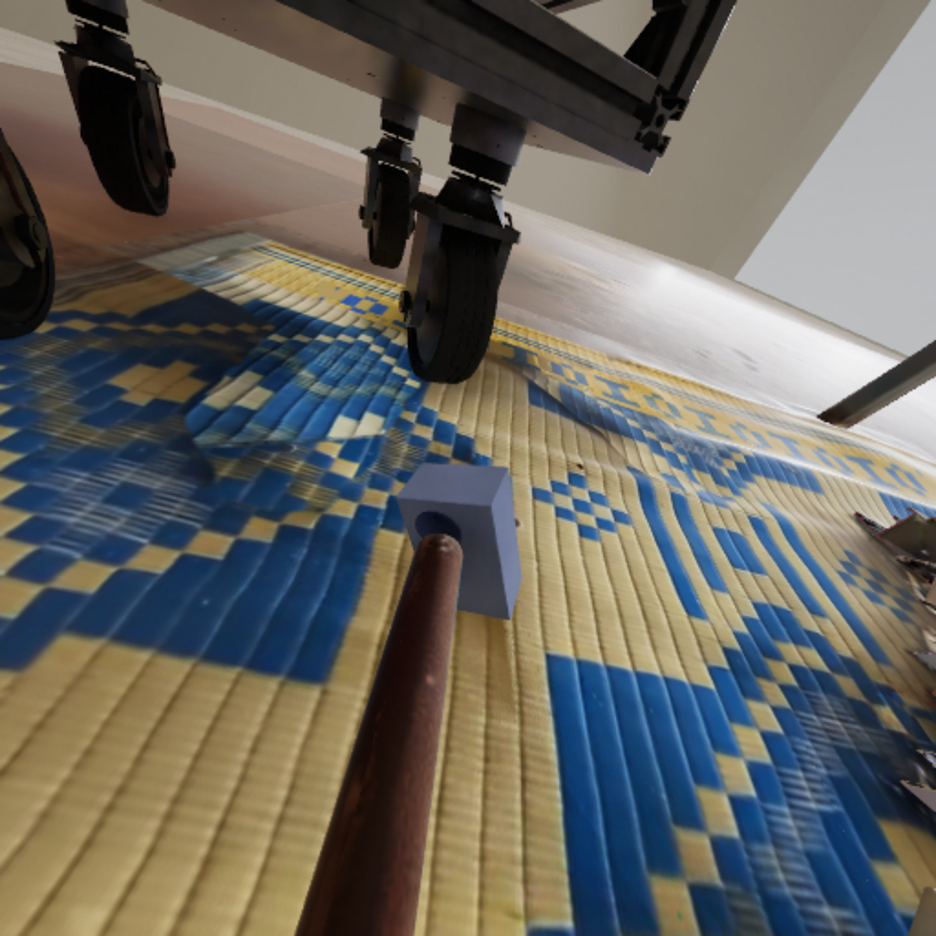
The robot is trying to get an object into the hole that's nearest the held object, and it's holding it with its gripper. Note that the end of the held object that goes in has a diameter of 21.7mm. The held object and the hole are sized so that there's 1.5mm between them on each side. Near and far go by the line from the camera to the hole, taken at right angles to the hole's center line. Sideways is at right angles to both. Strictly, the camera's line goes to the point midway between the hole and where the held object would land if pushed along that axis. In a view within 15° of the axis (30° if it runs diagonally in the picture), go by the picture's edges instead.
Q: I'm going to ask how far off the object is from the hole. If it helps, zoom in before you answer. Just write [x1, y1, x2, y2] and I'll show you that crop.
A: [240, 450, 550, 760]
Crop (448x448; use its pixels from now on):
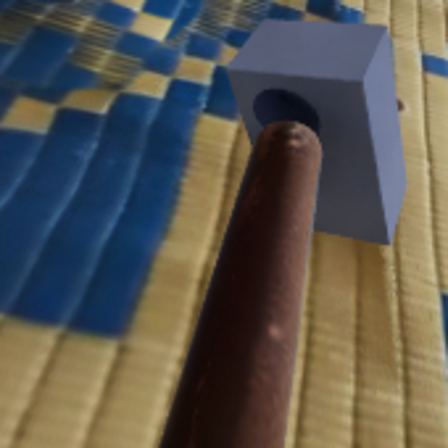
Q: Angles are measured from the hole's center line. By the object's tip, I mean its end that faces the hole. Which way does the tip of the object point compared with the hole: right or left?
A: Left
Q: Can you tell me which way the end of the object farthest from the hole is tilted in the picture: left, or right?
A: Right
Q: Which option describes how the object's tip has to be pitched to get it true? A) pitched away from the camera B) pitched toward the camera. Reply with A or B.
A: B
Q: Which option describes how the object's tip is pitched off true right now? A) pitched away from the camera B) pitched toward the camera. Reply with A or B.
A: A
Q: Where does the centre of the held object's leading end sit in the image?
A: (288, 145)
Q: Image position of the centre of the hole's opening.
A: (286, 116)
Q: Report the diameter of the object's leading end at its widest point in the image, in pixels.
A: 66 px
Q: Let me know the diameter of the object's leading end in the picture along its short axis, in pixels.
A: 51 px
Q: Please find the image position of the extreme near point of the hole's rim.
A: (298, 94)
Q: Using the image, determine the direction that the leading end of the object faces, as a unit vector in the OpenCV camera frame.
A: [0.08, -0.45, 0.89]
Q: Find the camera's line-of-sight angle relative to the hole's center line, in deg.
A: 50 degrees
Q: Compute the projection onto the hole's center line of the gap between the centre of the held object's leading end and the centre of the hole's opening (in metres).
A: 0.0122 m
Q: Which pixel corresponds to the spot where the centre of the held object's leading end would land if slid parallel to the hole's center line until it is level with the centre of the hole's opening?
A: (303, 119)
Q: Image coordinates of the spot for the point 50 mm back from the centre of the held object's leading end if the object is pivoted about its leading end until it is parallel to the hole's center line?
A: (208, 294)
